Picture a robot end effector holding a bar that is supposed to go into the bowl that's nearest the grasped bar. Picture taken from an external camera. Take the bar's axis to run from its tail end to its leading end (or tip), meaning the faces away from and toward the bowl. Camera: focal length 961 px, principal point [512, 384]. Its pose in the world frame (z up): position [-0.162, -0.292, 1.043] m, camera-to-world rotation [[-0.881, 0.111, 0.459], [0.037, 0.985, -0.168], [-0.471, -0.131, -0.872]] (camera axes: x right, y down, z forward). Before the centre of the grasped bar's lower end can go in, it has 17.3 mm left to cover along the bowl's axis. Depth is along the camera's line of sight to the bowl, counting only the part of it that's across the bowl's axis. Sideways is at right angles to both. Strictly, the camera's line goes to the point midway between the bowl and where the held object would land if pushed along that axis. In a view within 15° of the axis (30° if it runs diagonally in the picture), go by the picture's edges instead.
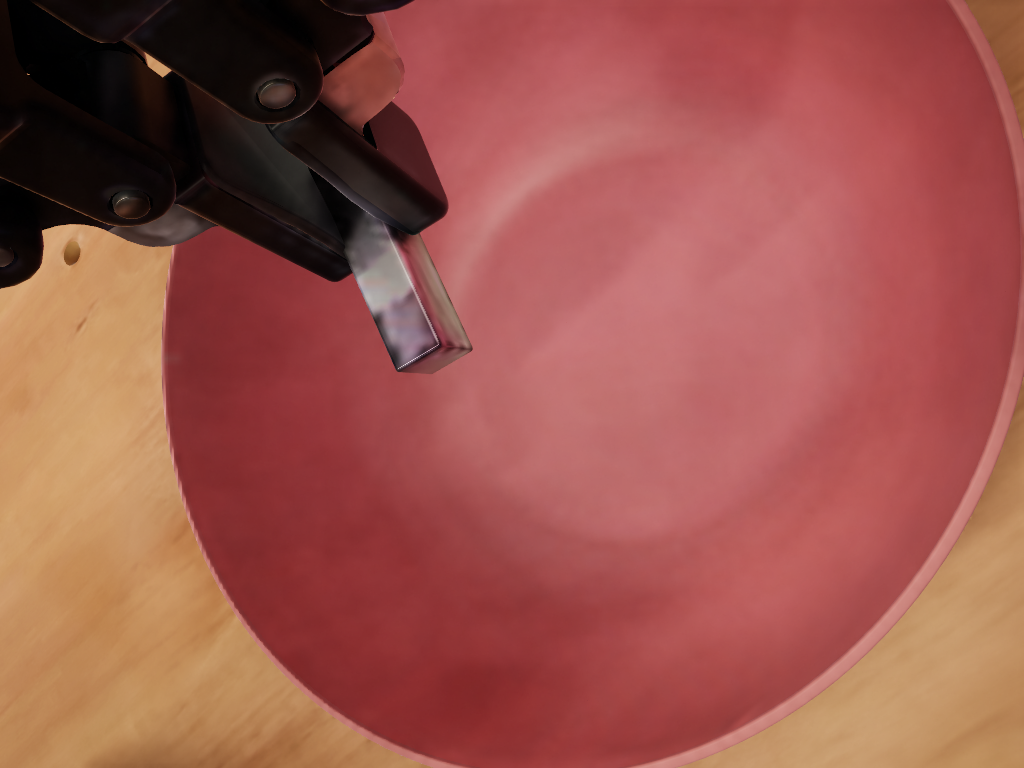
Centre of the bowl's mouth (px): [496, 284]
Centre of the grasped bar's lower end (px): [385, 216]
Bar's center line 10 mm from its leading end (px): [353, 205]
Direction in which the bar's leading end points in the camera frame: [0.40, 0.01, 0.91]
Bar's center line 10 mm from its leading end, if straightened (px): [349, 198]
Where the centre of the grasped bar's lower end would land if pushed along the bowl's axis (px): [440, 242]
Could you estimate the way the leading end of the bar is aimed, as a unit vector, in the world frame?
[0.07, -0.13, -0.99]
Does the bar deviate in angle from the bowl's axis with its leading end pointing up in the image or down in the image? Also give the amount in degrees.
Up, 4 deg
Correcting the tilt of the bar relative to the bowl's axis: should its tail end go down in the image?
No
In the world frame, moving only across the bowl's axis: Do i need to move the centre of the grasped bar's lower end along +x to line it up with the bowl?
No
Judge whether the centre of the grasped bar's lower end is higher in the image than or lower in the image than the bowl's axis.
Higher
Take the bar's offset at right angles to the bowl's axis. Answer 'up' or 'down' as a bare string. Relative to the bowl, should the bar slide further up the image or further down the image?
down
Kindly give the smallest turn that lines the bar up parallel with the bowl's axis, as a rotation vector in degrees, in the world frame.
[7, 4, 0]
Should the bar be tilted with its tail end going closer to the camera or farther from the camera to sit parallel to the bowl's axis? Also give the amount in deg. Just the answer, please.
Farther, 7 deg
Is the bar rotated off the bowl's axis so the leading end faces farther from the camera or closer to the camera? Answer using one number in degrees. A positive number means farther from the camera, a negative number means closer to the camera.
7
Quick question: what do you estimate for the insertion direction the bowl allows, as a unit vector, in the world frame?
[0.00, 0.00, -1.00]
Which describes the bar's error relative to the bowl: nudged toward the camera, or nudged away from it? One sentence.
It's nudged away from the camera.
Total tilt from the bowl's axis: 8 deg
